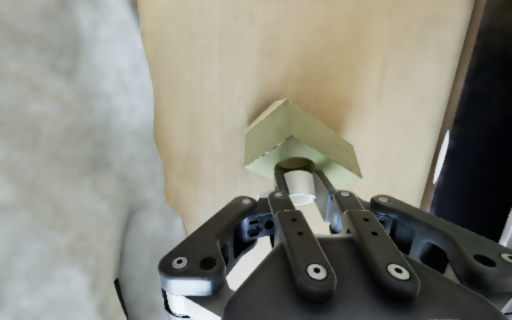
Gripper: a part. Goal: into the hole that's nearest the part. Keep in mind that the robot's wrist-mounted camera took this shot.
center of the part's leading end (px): [295, 177]
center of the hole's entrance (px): [294, 168]
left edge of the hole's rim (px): [273, 170]
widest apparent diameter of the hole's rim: 42 px
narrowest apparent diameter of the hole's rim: 22 px
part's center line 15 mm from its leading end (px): [297, 195]
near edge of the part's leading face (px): [294, 170]
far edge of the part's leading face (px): [296, 183]
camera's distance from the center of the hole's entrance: 17.2 cm
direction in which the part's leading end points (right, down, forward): [-0.02, -0.88, 0.48]
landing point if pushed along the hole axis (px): [295, 173]

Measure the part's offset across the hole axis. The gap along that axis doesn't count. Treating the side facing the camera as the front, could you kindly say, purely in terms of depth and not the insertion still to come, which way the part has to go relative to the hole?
Toward the front

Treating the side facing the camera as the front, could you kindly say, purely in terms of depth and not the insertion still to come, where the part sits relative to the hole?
Behind it

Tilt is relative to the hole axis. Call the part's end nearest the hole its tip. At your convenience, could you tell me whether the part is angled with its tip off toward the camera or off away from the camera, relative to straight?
Toward
